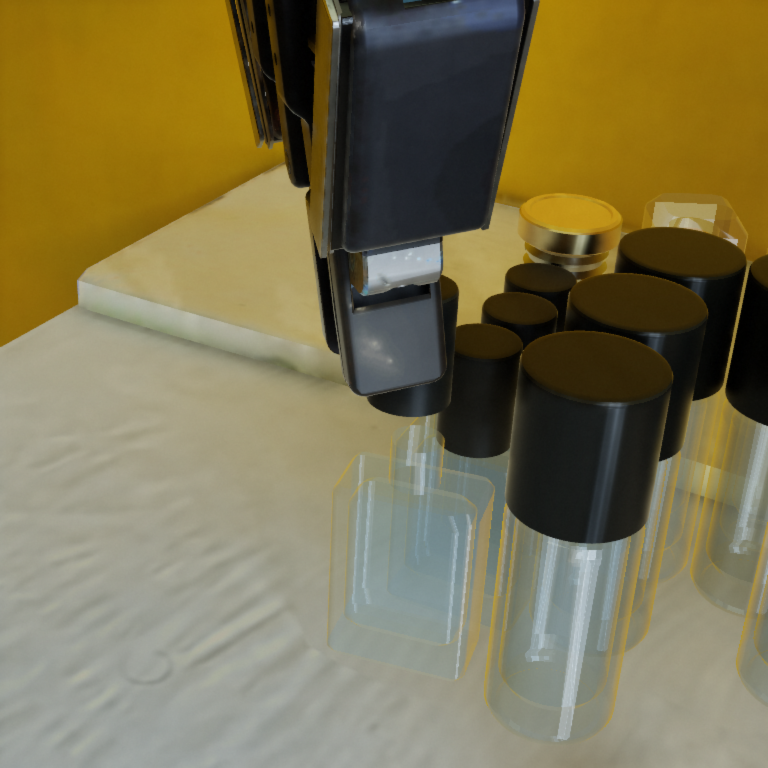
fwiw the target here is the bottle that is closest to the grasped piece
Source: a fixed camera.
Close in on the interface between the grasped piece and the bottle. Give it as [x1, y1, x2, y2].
[370, 360, 500, 490]
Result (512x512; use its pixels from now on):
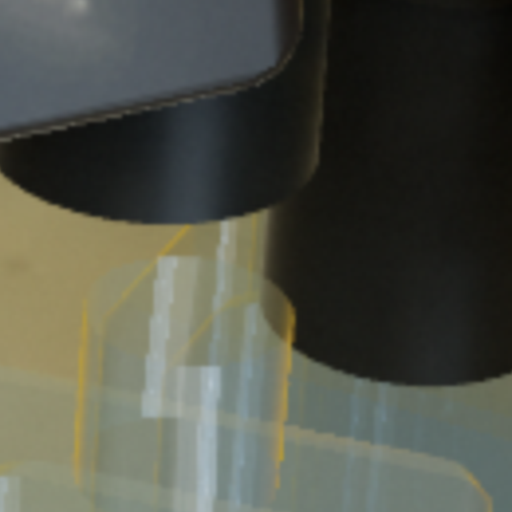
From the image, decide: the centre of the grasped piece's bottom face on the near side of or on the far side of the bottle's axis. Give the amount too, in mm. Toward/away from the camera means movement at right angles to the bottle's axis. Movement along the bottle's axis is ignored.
Near side, 2 mm
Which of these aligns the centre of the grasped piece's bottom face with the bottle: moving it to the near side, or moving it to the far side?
Far side
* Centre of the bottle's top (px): (188, 310)
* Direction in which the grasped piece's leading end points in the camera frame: [-0.05, 0.89, 0.45]
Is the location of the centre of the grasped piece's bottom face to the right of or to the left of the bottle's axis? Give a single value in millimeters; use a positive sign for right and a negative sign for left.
-3
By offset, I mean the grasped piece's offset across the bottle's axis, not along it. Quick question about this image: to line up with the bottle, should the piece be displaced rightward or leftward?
It should be displaced rightward.
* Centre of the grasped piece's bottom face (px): (151, 145)
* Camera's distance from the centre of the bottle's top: 31.5 cm
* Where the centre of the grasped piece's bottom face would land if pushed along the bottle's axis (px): (139, 324)
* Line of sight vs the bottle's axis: 59°
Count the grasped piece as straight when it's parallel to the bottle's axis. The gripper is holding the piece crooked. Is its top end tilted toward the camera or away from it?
away
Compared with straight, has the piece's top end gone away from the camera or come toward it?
Away
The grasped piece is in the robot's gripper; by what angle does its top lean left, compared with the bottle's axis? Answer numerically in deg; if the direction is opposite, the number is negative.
0
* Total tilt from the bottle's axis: 2°
